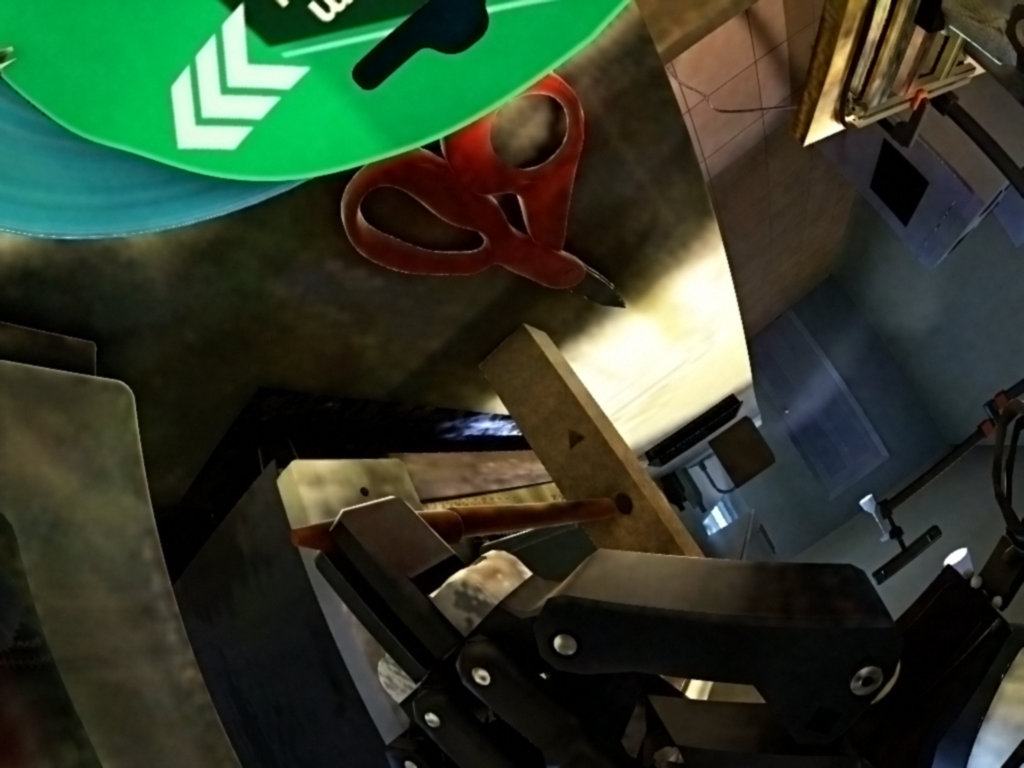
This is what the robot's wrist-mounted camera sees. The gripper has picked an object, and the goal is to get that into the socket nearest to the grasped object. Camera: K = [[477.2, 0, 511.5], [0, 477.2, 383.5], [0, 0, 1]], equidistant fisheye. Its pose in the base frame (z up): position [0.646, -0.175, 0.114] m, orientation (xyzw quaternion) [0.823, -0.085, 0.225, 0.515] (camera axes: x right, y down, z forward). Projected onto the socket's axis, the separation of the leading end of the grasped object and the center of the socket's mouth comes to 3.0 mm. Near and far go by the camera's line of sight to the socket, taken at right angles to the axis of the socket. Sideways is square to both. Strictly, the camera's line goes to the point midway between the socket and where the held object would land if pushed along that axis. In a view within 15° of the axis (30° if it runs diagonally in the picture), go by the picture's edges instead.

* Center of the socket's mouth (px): (620, 505)
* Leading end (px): (608, 507)
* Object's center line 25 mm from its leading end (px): (583, 511)
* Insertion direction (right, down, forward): [0.51, 0.10, 0.86]
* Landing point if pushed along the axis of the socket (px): (610, 507)
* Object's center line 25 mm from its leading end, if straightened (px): (588, 516)
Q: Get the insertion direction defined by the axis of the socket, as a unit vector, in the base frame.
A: [0.65, -0.76, 0.00]
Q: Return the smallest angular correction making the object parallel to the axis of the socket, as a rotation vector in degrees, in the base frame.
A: [5, 4, -3]
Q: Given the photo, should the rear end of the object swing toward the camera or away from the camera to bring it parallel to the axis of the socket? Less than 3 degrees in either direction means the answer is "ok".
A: Toward
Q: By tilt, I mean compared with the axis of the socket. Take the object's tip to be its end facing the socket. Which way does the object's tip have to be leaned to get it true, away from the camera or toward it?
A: Away
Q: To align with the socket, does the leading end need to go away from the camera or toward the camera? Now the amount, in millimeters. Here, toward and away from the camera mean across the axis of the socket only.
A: 5 mm toward
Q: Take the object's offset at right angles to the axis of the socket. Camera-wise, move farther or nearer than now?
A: Nearer
